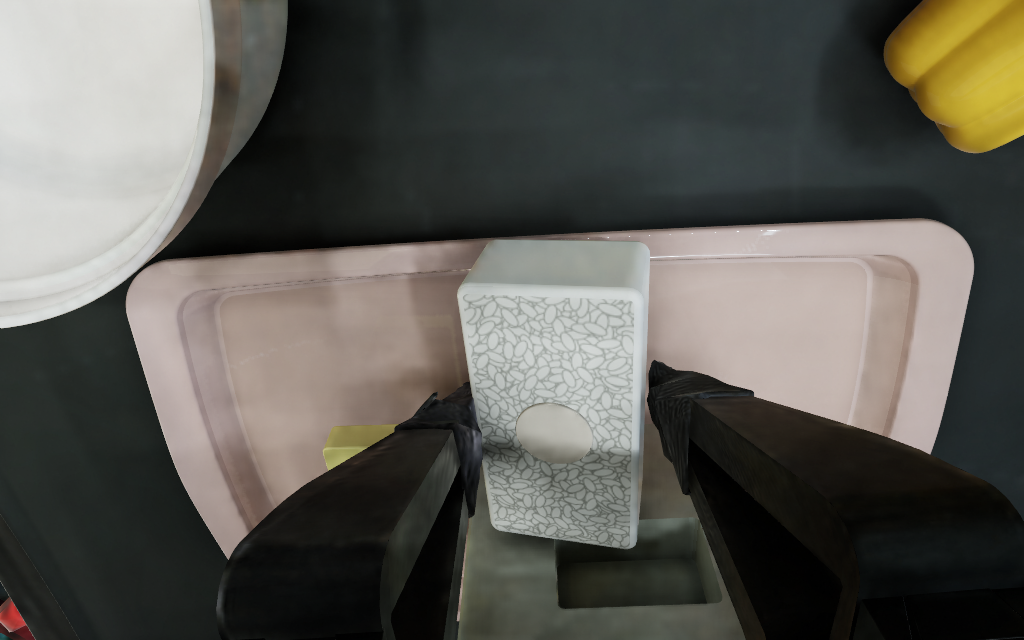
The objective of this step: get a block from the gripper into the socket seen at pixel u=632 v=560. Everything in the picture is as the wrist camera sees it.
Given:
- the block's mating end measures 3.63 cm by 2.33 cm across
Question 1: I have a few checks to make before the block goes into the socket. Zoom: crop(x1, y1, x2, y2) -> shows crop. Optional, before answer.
crop(400, 80, 960, 640)
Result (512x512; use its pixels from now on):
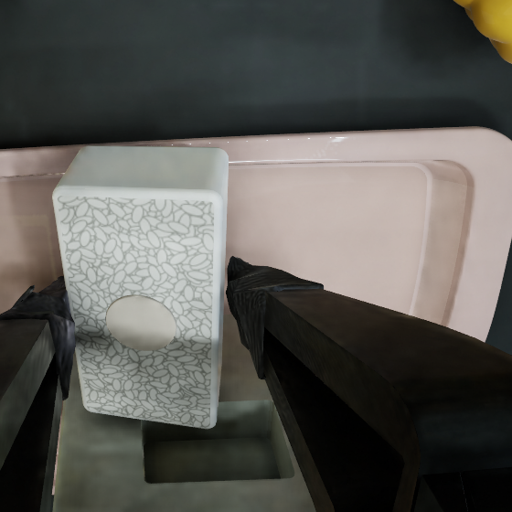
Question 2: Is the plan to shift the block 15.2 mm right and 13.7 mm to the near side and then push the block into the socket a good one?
Not yet. Twist the block 13° counterclockwise, as seen from its tail end. Then make that move, and guide it straight in.
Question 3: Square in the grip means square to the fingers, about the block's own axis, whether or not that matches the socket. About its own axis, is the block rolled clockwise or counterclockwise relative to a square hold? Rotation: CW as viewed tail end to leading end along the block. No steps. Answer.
Clockwise
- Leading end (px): (155, 390)
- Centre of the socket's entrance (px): (212, 439)
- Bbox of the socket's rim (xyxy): [140, 399, 296, 483]
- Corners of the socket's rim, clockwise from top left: (140, 405), (272, 399), (296, 478), (143, 483)
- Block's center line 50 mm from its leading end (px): (145, 244)
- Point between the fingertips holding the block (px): (147, 279)
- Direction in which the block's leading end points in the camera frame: [0.09, 0.85, 0.51]
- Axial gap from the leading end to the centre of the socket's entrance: 2.9 mm
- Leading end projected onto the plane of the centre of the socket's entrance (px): (155, 397)
